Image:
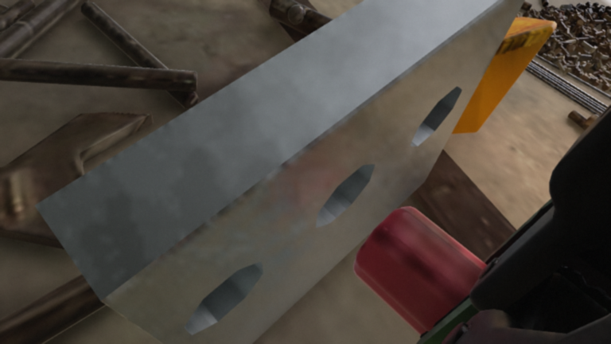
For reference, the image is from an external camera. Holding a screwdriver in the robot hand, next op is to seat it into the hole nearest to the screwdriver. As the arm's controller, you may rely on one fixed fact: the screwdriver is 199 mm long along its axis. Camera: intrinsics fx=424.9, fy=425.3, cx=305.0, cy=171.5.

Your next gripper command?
Swing the screwdriver's back end 2° toward the bottom of the picture and 2° further from the camera, pivoting on its leading end. Move the screwdriver 2.1 mm toward the top of the picture and 5.4 mm further from the camera. Then push it straight in.
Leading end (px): (377, 234)
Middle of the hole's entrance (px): (345, 196)
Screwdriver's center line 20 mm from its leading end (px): (438, 286)
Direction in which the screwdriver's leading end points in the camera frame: [-0.70, -0.59, 0.39]
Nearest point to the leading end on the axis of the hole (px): (384, 231)
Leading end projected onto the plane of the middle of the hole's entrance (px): (337, 197)
